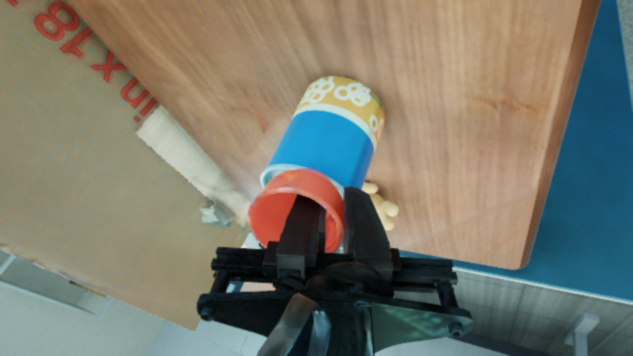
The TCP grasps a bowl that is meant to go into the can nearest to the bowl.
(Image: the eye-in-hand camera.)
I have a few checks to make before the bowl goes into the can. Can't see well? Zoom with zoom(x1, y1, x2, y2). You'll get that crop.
zoom(230, 50, 450, 270)
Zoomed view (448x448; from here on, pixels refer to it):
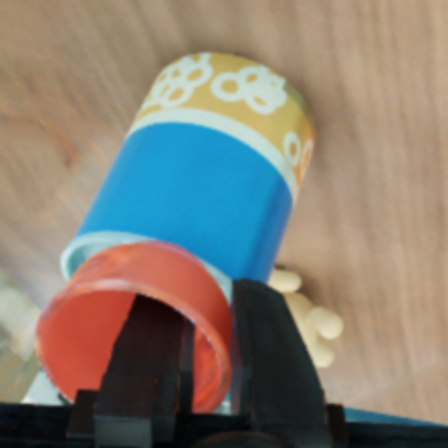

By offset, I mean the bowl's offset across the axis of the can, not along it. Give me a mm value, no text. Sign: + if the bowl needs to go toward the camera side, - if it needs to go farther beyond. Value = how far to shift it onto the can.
-29.4

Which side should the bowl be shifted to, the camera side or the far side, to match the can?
The far side, 29.4 mm.

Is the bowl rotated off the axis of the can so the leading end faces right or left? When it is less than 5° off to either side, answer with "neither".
neither

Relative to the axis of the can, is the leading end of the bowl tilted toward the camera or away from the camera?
away

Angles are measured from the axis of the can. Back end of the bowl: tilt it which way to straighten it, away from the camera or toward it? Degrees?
Away from the camera, 23°
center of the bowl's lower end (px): (162, 282)
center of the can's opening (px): (155, 301)
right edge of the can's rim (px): (244, 338)
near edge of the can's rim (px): (173, 258)
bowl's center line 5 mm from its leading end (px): (157, 293)
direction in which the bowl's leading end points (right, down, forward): [0.22, -0.57, 0.79]
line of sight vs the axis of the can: 65°
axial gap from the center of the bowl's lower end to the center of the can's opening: 7.9 mm
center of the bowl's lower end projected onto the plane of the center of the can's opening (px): (172, 258)
